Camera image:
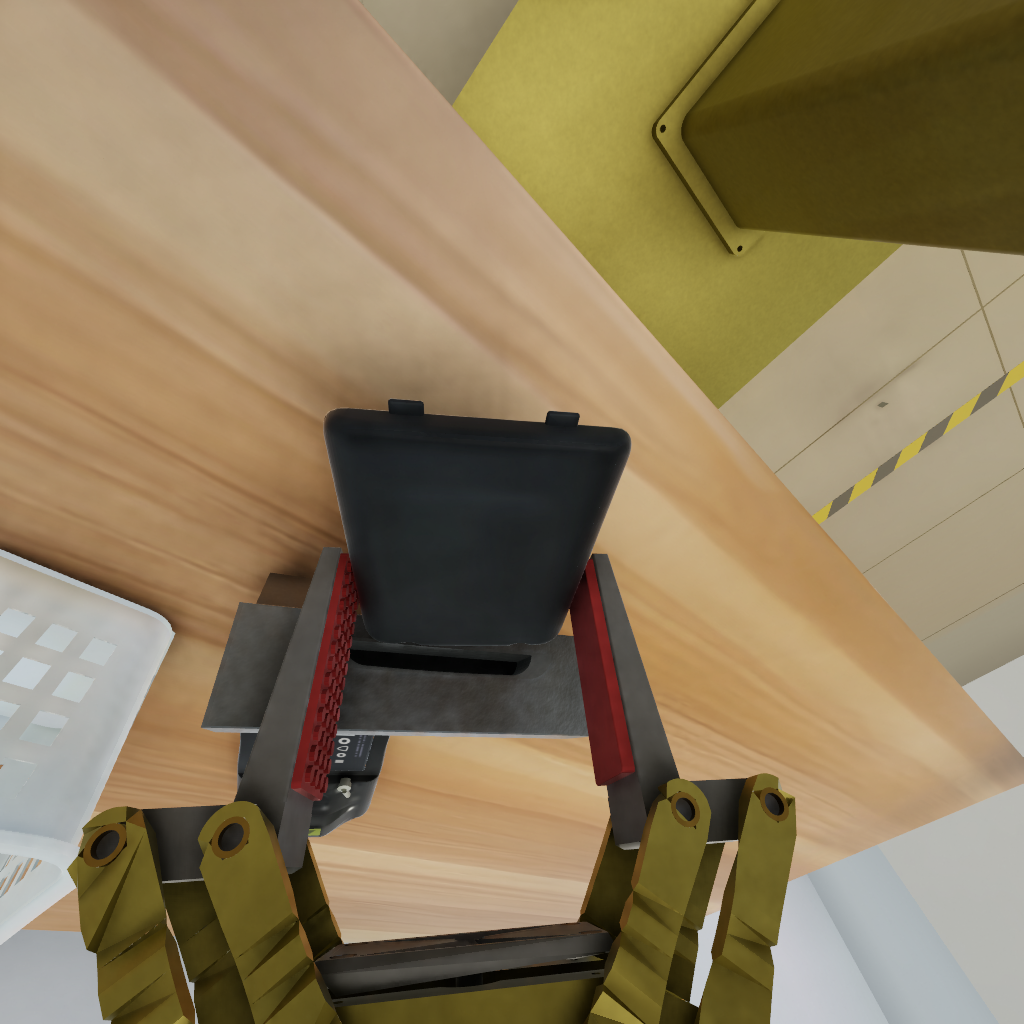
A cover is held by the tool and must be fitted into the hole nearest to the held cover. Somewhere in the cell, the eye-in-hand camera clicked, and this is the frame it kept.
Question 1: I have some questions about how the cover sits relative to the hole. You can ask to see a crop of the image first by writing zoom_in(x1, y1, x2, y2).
zoom_in(270, 400, 800, 930)
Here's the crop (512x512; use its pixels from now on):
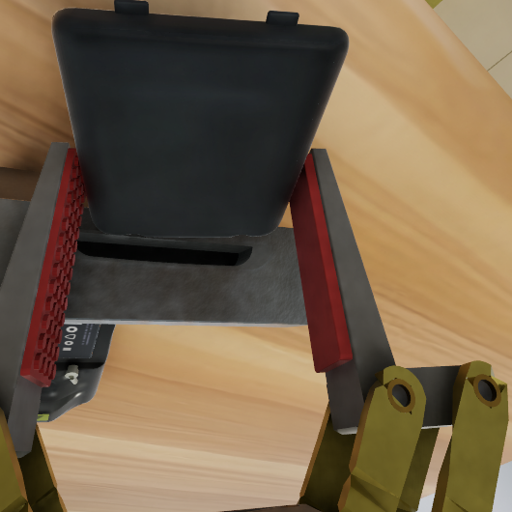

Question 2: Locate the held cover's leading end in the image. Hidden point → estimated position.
(188, 231)

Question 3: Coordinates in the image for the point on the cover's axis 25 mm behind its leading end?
(191, 191)

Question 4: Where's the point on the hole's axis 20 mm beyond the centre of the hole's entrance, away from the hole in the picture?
(182, 239)

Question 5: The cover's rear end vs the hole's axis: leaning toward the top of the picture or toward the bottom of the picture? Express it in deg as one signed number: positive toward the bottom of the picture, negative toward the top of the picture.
-15

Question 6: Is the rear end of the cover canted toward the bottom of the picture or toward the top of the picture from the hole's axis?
up

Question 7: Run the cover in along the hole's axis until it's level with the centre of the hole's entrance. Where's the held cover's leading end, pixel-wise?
(180, 236)

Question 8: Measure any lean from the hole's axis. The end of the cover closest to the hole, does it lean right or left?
It leans right.

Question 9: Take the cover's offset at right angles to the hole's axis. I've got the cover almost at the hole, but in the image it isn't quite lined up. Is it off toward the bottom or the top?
top

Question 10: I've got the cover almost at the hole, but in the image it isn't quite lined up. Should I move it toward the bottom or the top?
bottom

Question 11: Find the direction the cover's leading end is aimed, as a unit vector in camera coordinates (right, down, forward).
[-0.12, 0.70, 0.71]

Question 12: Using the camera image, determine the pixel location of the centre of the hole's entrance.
(167, 250)
